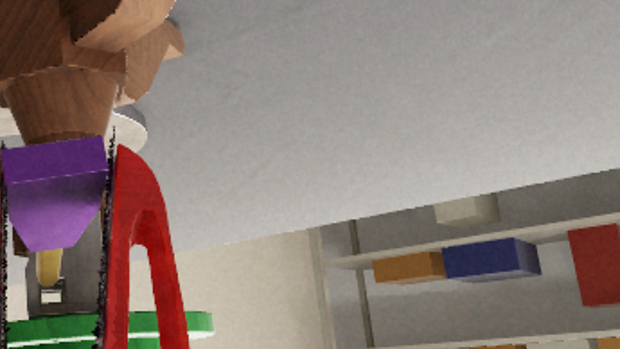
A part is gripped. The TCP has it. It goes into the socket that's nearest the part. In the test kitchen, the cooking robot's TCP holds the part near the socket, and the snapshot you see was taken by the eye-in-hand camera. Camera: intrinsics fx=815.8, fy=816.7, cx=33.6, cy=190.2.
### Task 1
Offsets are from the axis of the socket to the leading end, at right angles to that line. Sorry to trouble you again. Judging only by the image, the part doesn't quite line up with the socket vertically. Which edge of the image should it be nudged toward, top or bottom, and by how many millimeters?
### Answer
Bottom, 2.1 mm
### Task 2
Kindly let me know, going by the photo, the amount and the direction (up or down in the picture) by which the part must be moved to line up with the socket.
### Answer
Down, 2.1 mm
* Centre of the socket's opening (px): (52, 290)
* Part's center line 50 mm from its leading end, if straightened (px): (50, 240)
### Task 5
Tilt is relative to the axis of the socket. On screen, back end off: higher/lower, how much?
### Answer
Higher, 6°
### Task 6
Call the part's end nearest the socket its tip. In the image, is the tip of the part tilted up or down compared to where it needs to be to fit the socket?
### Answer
down
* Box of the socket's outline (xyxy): [40, 278, 65, 303]
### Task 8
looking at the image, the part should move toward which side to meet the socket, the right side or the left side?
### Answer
the right side
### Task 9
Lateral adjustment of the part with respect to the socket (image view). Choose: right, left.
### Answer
Right
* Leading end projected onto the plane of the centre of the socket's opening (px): (46, 282)
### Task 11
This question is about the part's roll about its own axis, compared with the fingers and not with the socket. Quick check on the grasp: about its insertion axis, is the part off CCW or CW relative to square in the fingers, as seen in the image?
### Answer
CCW
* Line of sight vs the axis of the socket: 7 degrees
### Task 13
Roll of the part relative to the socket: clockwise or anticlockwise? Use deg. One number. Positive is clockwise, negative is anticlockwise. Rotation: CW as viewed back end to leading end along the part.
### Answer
-5
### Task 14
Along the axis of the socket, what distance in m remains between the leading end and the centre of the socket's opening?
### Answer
Unclear from nearly end-on: roughly 0.0060 to 0.0280 m. A side view would settle it.
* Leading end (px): (47, 277)
